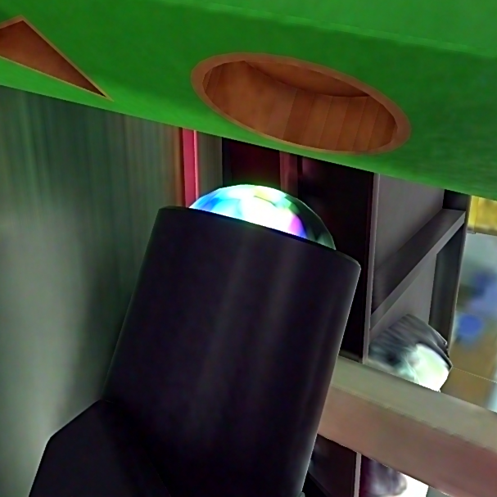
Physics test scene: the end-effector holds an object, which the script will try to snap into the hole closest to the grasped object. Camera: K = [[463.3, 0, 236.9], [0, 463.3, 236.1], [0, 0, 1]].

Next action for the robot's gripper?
Shift the object 5.7 mm to the far side. Then slide it straight in.
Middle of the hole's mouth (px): (296, 113)
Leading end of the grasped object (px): (272, 191)
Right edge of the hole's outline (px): (392, 140)
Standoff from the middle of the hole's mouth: 20.1 mm
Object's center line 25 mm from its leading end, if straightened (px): (239, 303)
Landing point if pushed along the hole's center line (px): (298, 103)
